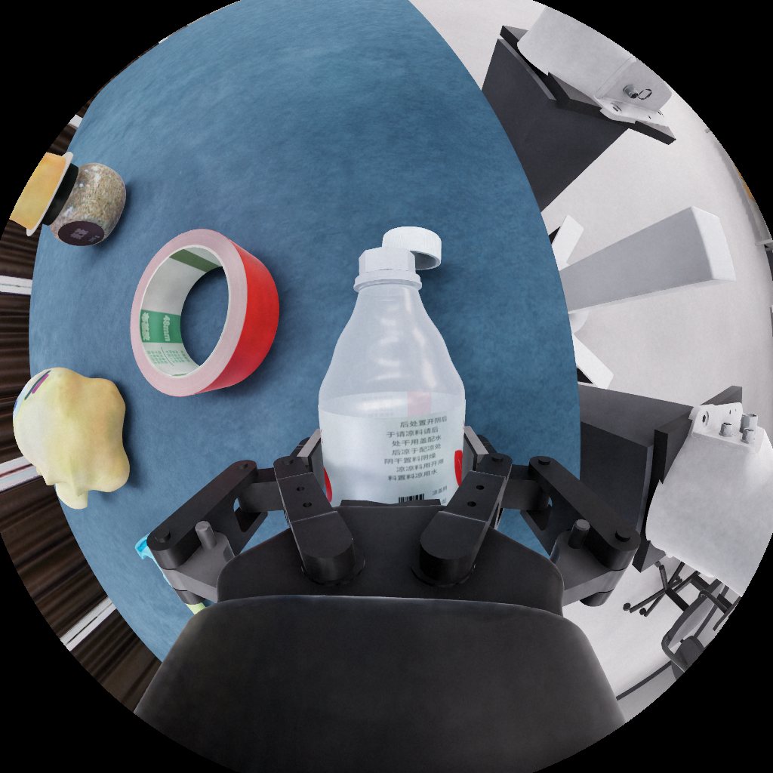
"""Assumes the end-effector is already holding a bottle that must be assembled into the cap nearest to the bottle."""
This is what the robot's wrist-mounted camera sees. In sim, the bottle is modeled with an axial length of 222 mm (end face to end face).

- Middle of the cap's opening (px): (410, 261)
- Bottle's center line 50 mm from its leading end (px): (390, 359)
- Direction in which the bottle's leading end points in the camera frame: [-0.03, -0.99, -0.11]
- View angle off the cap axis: 71 deg
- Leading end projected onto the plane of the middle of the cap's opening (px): (387, 249)
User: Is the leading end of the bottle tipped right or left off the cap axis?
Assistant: Left
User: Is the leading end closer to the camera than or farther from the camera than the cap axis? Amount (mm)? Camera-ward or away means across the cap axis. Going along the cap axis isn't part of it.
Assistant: Closer, 15 mm
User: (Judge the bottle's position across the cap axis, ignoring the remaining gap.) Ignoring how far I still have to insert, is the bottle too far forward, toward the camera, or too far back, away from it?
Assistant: It's too far forward.
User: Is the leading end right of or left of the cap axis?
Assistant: Left
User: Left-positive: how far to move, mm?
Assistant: -12 mm
